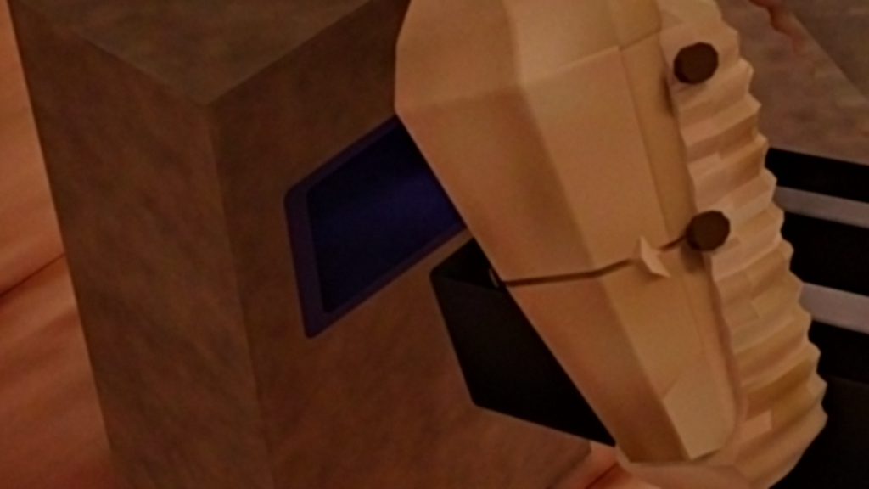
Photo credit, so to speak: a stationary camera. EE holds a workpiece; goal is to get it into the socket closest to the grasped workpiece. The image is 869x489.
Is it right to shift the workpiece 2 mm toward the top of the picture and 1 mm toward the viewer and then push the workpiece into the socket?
No. Swing the workpiece's tail end 11 degrees toward the bottom of the picture and 11 degrees away from the viewer, pivoting on its leading end. Then make that move, and guide it straight in.
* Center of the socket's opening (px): x=420, y=180
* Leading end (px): x=548, y=260
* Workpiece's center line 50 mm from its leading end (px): x=753, y=309
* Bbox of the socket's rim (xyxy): [304, 46, 526, 317]
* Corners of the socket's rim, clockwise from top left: x=304, y=189, x=515, y=46, x=526, y=172, x=324, y=317
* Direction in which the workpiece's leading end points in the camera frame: [-0.67, -0.16, 0.72]
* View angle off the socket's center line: 53 degrees
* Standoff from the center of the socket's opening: 33 mm
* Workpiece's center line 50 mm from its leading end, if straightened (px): x=758, y=377
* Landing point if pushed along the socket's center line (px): x=420, y=189
